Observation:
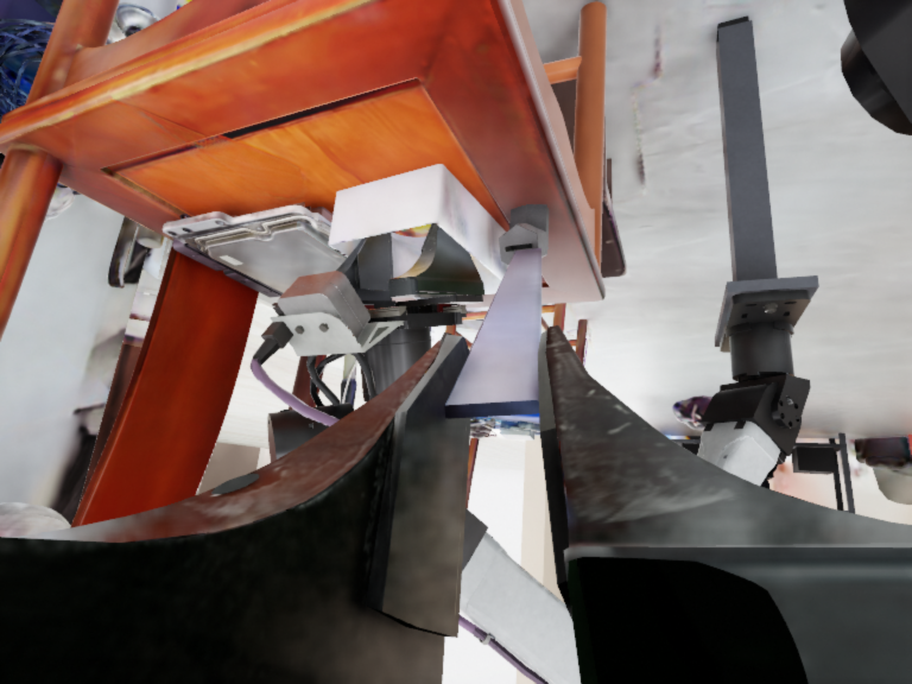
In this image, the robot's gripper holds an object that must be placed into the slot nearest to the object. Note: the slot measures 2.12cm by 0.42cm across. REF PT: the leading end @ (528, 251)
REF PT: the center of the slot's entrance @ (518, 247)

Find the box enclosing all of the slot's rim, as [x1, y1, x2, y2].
[504, 243, 532, 252]

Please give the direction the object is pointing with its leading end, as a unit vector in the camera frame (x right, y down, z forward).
[0.16, -0.28, 0.95]

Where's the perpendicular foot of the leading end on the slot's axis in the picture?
(517, 247)

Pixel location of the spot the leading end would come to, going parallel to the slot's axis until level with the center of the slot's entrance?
(529, 251)

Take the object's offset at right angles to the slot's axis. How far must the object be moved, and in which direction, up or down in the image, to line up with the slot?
2.3 mm up

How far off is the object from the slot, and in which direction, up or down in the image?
2.3 mm down

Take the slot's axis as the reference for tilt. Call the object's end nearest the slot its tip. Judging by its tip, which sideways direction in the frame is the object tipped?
Left

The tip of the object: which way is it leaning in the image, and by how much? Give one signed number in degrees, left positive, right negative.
12°

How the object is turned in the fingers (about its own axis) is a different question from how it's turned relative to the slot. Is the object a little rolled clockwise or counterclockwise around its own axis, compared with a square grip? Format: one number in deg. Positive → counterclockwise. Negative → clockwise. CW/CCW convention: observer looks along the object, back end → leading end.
0

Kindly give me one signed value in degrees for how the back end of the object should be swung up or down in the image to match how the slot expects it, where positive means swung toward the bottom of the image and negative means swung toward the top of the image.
-2°

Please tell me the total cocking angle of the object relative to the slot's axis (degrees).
12°
